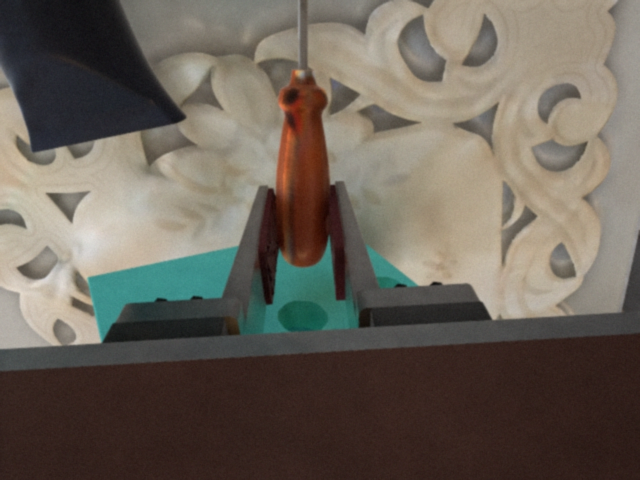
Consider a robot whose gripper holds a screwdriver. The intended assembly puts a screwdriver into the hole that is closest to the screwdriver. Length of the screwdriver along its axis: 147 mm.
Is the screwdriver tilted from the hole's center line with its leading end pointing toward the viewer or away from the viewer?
toward
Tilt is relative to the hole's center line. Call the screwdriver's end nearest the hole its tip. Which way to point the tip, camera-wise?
Away from the camera.
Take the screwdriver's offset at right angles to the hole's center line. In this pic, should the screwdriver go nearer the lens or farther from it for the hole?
Farther
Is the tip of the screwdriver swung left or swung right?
It's swung right.
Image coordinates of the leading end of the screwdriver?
(302, 263)
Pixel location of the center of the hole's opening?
(302, 316)
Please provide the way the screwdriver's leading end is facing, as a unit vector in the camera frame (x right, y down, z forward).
[-0.02, 0.92, 0.40]
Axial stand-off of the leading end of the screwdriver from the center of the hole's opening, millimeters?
28.9 mm
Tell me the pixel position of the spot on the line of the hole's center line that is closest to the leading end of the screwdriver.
(308, 260)
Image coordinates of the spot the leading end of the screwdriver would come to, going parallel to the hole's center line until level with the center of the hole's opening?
(297, 319)
